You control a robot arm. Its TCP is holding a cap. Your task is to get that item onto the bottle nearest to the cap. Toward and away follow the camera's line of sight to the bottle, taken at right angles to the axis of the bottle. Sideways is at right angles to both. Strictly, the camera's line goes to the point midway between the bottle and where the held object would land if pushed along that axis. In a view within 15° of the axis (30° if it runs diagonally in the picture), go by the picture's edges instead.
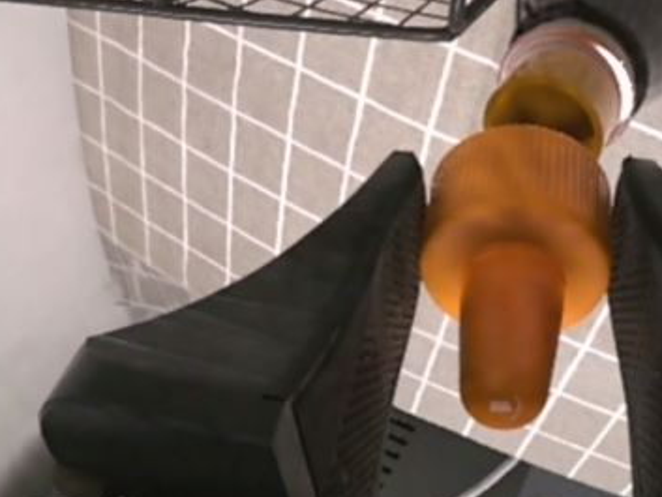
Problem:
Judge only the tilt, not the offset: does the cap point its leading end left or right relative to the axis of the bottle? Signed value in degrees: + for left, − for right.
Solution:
14

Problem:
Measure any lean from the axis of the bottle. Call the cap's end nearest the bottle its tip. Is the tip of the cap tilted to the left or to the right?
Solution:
The tip is tilted to the left.

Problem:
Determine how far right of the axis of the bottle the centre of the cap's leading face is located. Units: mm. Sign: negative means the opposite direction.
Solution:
2.8

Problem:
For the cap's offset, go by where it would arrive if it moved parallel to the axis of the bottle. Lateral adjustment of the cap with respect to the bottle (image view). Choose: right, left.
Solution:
Left
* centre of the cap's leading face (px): (520, 200)
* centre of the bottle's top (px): (541, 132)
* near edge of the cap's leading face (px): (558, 130)
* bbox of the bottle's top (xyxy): [482, 75, 603, 185]
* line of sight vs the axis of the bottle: 33°
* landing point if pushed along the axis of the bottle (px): (551, 143)
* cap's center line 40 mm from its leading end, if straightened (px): (427, 363)
